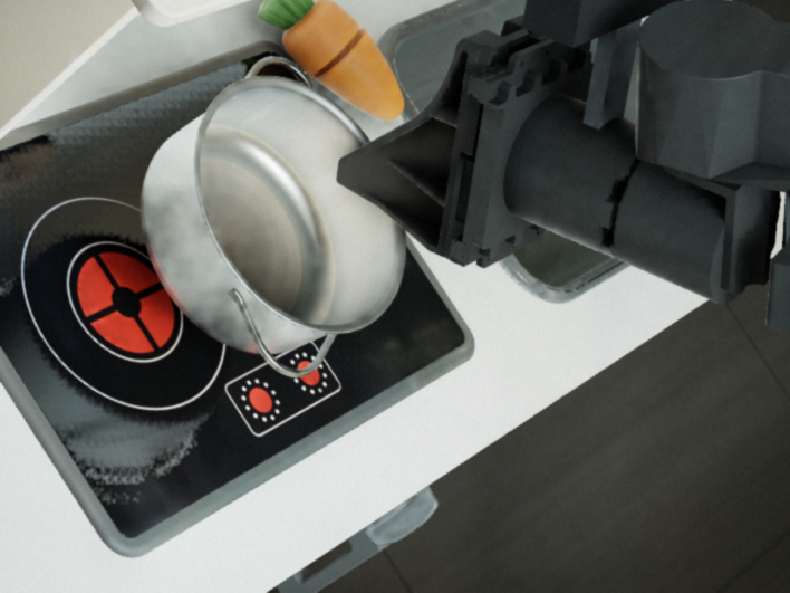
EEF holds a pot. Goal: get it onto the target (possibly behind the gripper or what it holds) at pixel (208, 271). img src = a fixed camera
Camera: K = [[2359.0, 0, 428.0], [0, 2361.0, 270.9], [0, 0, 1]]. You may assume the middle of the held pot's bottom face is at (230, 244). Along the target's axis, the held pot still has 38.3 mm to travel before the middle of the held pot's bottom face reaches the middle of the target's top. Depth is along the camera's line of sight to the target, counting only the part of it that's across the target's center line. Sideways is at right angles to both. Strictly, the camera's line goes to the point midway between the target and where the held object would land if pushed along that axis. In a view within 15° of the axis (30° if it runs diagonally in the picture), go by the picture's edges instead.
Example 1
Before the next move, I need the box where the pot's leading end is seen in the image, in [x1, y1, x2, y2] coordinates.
[142, 143, 313, 347]
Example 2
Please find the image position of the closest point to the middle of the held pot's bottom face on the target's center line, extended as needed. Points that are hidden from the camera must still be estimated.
(254, 232)
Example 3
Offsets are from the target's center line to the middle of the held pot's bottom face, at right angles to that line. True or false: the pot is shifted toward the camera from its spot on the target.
True
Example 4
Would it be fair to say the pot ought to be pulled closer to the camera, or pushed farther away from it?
pushed
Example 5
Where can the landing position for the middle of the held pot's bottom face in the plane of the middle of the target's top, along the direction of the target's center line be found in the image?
(183, 283)
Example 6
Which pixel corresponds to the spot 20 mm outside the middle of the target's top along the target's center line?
(232, 250)
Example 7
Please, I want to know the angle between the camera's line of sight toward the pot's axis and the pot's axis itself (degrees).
46 degrees
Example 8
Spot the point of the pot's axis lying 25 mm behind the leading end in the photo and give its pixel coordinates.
(265, 224)
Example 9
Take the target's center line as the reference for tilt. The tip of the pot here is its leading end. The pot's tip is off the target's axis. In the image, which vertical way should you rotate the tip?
Down
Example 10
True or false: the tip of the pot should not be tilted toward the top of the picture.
True
